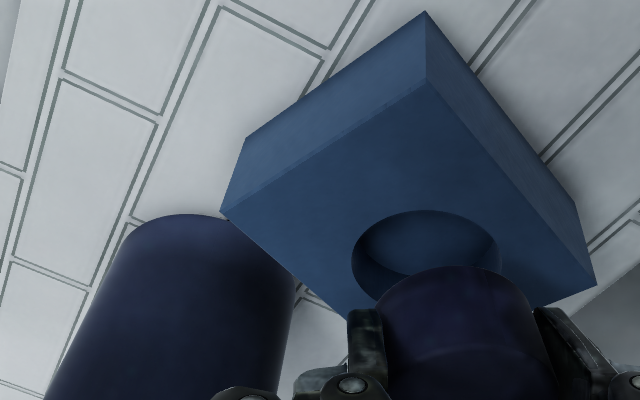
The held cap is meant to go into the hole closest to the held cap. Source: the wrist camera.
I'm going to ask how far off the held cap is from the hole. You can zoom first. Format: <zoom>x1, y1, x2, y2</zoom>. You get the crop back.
<zoom>330, 100, 630, 400</zoom>
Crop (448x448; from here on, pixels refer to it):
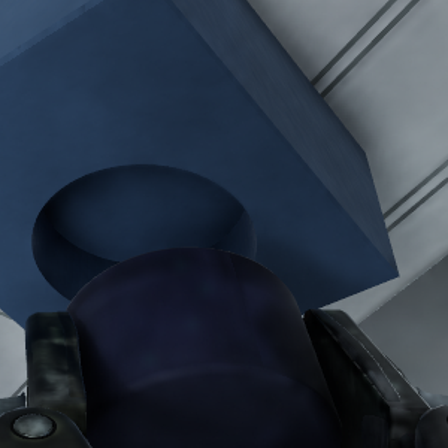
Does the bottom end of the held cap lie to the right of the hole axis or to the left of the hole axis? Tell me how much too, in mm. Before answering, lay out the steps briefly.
Leading end at (177, 336), hole at (142, 248)
Gap along the axis ≈ 22.5 mm
Pushed straight in, it lands at (173, 244)
Its miss has a component of 31.2 px to the right
Scale that way ≈ 5.23 px/mm
Offset = 31.2 / 5.23 = 6.0 mm
=> Right, 6.0 mm
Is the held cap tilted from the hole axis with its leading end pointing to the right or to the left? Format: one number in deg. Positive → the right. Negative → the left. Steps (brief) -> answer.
Leading end at (177, 336)
20 mm back along its center line: (196, 427)
If it were straight, that would be at (180, 434)
The difference has a component of 15.5 px to the right
At about 6.4 px/mm, that's 15.5 / 6.4 = 2.4 mm
Its tail end leans asin(2.4 / 20) = 7° that way, so its leading end points to the left
=> -7
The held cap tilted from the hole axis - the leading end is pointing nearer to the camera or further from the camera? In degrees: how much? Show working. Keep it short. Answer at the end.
Leading end at (177, 336)
20 mm back along its center line: (196, 427)
If it were straight, that would be at (180, 434)
The difference has a component of 6.3 px nearer to the camera
At about 3.67 px/mm, that's 6.3 / 3.67 = 1.7 mm
Its tail end leans asin(1.7 / 20) = 5° that way, so its leading end points further from the camera
=> Further, 5 degrees
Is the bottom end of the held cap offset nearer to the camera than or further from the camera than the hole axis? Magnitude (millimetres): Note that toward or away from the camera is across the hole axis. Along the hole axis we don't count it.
Nearer, 0.9 mm
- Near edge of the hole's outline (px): (139, 164)
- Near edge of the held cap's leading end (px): (174, 244)
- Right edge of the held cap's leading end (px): (299, 327)
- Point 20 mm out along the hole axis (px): (142, 328)
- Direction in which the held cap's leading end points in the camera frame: [0.01, -0.56, 0.83]
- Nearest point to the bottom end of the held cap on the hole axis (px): (142, 339)
